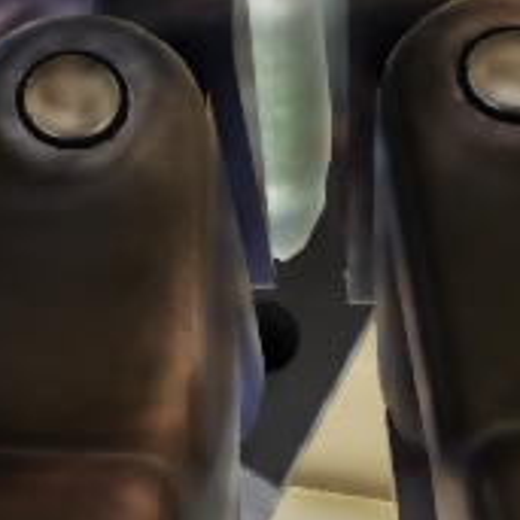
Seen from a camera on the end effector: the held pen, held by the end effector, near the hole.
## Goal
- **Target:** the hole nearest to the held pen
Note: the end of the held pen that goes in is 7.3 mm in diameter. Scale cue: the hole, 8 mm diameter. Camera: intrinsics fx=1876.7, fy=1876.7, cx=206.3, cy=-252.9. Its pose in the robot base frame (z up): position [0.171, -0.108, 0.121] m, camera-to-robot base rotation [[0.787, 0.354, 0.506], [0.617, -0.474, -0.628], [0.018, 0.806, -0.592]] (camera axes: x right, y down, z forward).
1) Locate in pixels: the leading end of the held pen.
x=283, y=253
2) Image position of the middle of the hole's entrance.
x=264, y=335
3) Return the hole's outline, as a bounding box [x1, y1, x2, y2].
[228, 300, 300, 371]
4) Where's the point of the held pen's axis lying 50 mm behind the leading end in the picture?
x=277, y=34
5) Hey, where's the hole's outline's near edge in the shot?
x=253, y=369
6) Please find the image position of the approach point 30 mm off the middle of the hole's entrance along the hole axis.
x=296, y=232
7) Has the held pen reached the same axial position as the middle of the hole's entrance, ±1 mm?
No
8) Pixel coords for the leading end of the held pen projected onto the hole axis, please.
x=282, y=278
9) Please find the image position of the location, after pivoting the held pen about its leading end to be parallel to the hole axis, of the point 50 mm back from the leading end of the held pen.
x=351, y=30
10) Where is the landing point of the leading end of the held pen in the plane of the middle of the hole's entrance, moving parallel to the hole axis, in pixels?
x=265, y=311
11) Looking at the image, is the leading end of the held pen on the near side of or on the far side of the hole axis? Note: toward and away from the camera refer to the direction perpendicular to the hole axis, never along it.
Far side
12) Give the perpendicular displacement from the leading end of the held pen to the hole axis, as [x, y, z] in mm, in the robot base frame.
[-0.2, -0.1, 2.7]
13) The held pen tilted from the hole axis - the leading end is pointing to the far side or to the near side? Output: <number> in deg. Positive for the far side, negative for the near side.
+3
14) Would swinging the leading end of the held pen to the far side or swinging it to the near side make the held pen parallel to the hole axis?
Near side
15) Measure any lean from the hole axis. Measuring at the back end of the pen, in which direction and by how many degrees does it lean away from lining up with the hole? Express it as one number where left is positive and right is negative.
+7°
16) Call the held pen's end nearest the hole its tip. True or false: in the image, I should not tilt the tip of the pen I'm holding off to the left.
False
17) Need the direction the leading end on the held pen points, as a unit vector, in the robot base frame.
[0.65, -0.76, -0.01]
